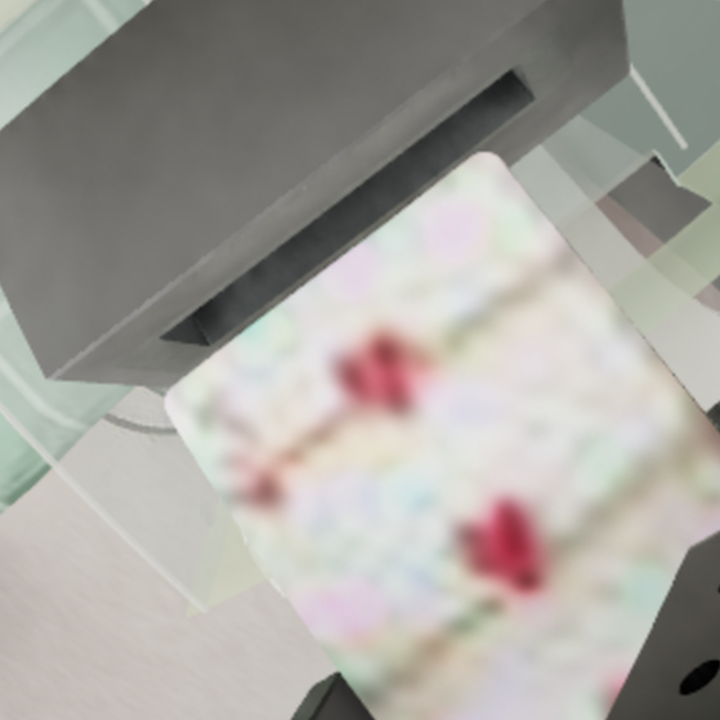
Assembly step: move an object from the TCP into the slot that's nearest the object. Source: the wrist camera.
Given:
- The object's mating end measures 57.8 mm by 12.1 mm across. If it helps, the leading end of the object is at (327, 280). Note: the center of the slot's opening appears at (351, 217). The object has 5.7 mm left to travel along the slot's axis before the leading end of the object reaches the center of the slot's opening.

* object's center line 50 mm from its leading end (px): (545, 579)
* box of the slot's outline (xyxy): [157, 62, 535, 346]
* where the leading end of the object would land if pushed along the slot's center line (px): (305, 247)
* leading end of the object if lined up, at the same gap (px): (373, 249)
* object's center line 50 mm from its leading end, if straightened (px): (539, 583)
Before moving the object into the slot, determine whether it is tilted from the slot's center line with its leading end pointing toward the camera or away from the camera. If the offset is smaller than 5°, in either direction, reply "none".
none
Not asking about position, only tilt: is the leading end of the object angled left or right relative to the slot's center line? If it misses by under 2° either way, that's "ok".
ok
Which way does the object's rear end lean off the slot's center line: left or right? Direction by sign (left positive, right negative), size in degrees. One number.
-1
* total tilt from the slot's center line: 1°
